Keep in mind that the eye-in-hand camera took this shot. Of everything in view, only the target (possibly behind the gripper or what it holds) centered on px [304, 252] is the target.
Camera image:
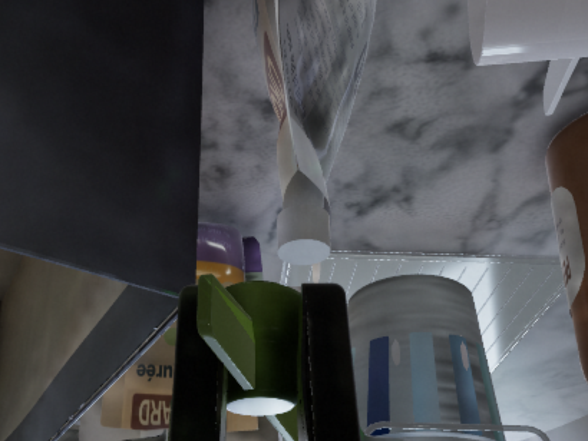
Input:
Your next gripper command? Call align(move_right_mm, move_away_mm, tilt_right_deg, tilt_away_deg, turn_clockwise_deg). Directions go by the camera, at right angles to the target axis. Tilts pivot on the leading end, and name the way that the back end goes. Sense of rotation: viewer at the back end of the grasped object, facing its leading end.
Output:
align(8.6, 3.9, -1, -2, 0)
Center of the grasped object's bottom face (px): [256, 295]
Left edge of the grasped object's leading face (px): [208, 296]
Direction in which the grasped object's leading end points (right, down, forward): [0.01, -0.93, 0.36]
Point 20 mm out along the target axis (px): [305, 352]
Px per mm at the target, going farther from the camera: 2.7
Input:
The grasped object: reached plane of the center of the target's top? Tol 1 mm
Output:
No
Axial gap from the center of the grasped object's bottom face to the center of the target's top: 10.7 mm
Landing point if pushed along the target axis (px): [257, 242]
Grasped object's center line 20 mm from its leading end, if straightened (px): [255, 403]
